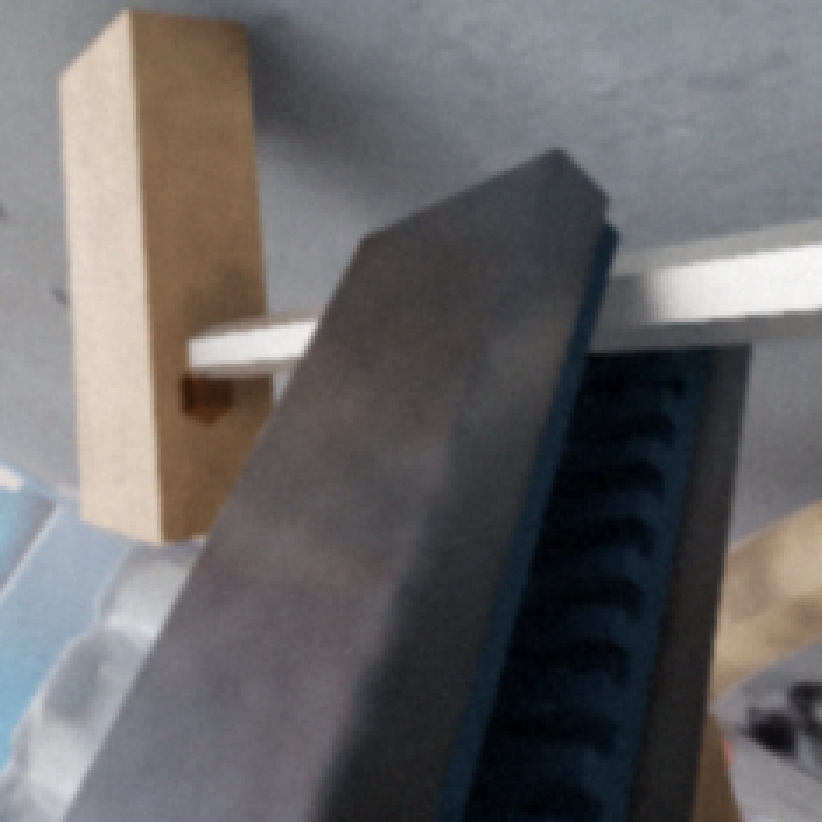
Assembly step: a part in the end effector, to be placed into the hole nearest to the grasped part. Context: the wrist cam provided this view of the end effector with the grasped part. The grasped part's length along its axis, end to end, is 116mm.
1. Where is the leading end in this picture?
(210,352)

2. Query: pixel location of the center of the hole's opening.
(207,392)

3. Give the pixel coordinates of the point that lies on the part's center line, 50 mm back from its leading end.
(425,320)

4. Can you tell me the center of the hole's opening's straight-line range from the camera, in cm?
14.0 cm

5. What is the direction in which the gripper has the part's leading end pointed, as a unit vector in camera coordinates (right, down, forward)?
[-0.50, 0.17, 0.85]

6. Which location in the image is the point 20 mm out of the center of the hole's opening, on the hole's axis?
(273,391)

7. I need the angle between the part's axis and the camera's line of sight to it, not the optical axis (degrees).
24°

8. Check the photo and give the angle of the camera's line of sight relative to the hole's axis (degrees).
24°

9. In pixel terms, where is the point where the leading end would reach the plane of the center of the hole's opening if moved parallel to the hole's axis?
(200,353)

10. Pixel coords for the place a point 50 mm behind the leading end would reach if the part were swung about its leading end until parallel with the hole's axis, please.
(427,328)

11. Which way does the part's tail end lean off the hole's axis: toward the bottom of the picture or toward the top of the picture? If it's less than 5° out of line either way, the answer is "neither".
neither

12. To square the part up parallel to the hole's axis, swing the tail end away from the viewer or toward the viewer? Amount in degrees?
0°

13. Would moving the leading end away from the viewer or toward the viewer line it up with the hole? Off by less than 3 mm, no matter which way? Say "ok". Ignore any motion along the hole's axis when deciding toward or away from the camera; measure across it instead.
ok
